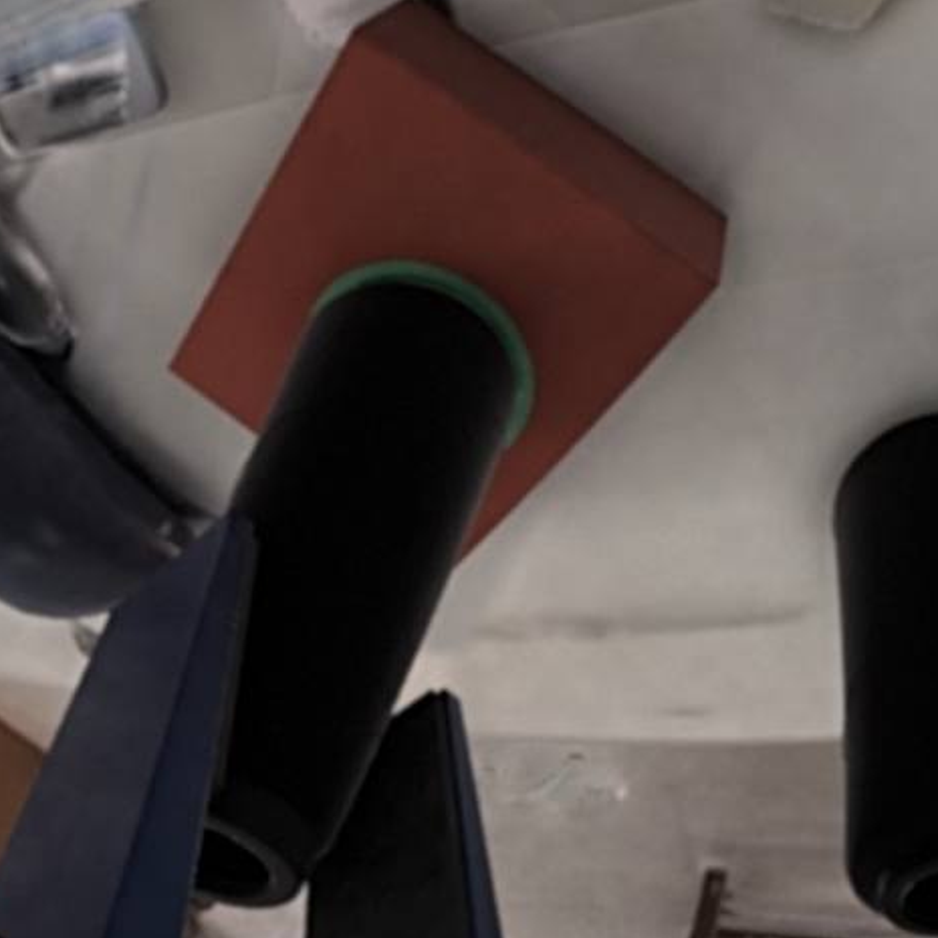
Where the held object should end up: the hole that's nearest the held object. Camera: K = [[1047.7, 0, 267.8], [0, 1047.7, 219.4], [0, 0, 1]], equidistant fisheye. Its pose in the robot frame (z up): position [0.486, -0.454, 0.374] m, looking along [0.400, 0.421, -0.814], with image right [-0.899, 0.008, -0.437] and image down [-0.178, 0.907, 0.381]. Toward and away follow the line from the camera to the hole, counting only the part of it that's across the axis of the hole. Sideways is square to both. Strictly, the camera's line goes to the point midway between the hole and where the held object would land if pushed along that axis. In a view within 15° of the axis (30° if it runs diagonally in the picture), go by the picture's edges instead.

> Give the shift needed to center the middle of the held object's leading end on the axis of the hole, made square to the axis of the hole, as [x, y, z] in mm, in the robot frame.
[1.9, 7.6, 0.0]
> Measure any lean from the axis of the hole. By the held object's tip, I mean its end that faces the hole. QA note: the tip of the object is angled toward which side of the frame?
Left
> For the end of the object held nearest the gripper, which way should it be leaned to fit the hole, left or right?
left
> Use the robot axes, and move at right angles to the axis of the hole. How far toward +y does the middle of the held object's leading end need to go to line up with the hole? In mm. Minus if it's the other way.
+7.6
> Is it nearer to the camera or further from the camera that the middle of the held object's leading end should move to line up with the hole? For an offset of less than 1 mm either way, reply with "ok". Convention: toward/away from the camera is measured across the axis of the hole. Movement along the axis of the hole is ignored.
Further
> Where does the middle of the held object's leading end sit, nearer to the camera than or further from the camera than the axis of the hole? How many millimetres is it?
Nearer, 7.7 mm
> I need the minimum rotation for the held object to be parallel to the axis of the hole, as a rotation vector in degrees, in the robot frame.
[3, 6, 0]
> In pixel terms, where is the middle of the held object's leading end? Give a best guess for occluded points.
[410, 368]
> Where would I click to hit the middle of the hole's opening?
[415, 372]
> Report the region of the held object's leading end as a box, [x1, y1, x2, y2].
[309, 276, 514, 451]
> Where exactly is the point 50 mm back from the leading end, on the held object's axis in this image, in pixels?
[341, 534]
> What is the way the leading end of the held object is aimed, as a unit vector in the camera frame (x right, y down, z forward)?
[0.34, -0.44, 0.83]
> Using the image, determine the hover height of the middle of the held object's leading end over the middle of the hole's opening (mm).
10.1 mm
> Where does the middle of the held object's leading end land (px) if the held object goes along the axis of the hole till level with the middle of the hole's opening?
[426, 345]
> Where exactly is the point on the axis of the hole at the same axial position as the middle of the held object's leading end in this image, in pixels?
[399, 397]
